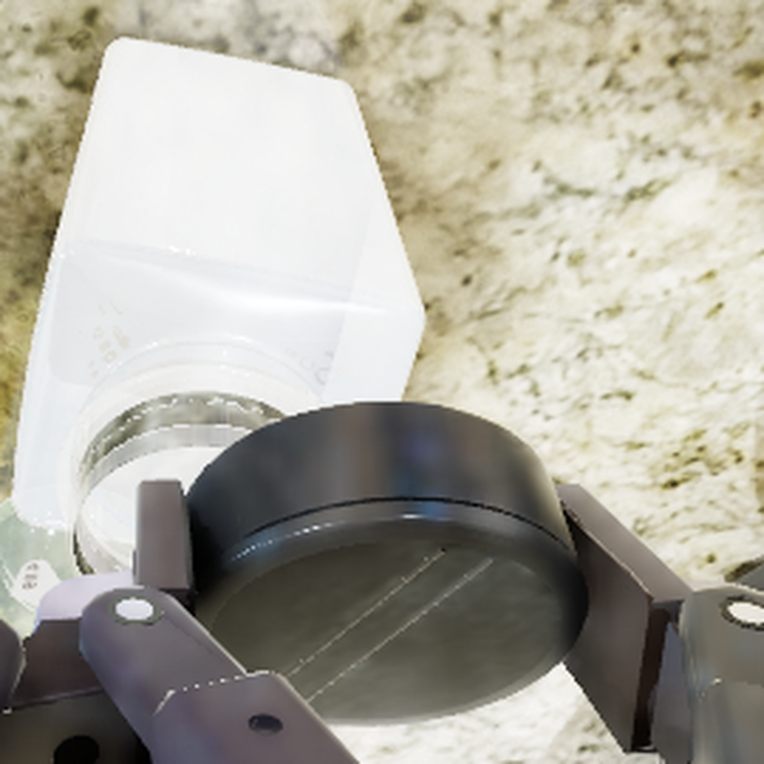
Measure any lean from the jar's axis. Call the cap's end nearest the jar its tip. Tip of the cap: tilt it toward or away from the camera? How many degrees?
Away, 12°

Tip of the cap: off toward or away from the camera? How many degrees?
Toward, 12°

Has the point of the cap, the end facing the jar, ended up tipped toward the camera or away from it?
Toward the camera

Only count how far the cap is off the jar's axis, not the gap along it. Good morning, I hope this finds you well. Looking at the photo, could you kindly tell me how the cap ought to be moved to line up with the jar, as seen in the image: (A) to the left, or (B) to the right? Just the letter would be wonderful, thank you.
A

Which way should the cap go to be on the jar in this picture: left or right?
left

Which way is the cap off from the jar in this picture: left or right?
right

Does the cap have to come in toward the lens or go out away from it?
out

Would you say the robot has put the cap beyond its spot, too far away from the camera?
No
